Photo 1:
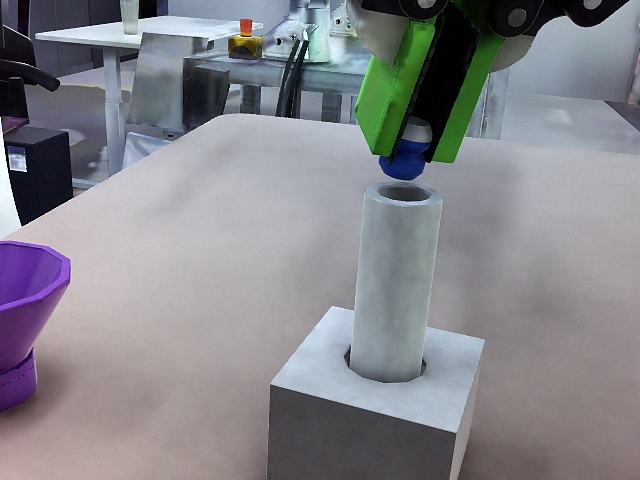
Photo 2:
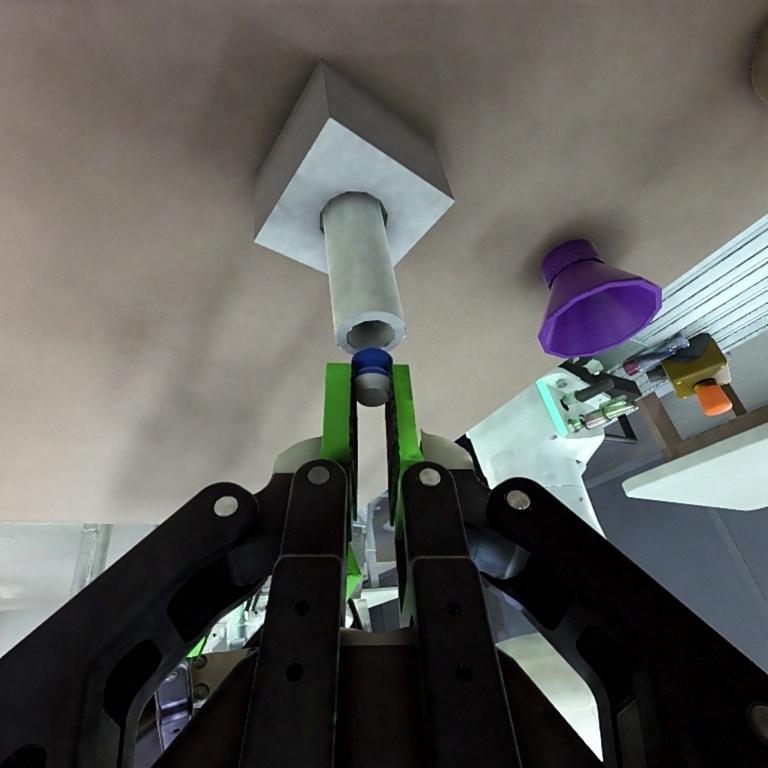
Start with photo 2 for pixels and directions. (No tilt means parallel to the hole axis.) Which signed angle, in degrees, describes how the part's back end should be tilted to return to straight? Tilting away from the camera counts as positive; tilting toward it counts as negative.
+6°

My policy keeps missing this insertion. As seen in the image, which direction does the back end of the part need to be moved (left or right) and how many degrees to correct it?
Right, 6 degrees

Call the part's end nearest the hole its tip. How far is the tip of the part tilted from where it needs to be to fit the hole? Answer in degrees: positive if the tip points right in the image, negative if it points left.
+6°

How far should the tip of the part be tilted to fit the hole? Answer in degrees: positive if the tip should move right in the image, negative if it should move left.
-6°

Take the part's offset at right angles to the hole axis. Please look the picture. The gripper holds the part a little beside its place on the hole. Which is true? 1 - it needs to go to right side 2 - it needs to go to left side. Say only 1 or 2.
1

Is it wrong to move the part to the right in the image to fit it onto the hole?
No

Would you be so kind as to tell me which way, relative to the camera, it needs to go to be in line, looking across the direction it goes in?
Toward the camera
